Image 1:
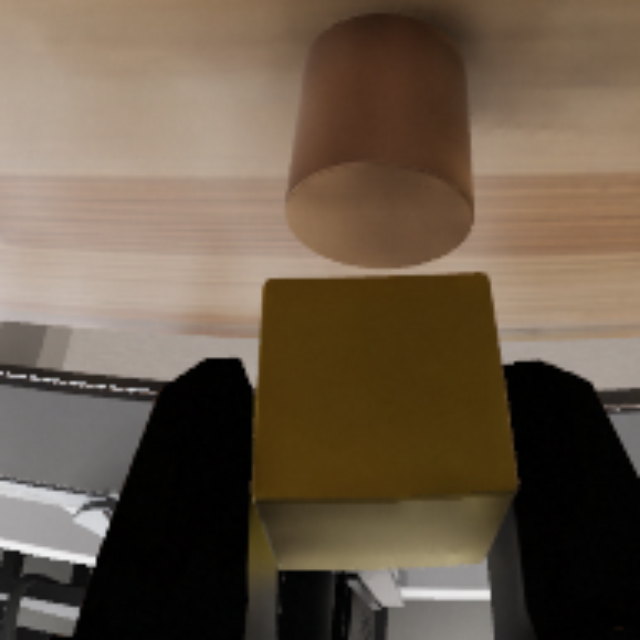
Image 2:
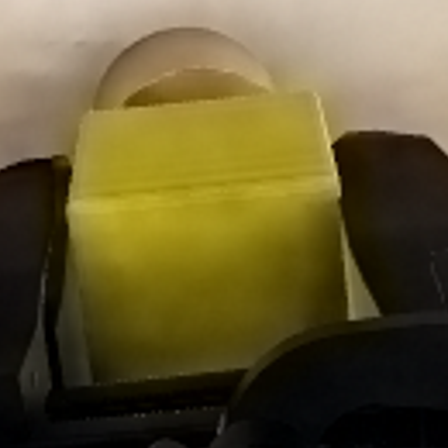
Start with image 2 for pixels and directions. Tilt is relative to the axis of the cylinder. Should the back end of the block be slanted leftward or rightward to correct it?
It should be slanted rightward.
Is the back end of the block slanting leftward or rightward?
It slants leftward.
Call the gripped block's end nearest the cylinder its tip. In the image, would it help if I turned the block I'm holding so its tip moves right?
No
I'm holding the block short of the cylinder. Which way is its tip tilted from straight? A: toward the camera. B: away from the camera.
A
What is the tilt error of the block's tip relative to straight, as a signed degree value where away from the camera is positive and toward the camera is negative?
-5°
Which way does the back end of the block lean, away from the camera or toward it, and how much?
Away from the camera, 5 degrees.
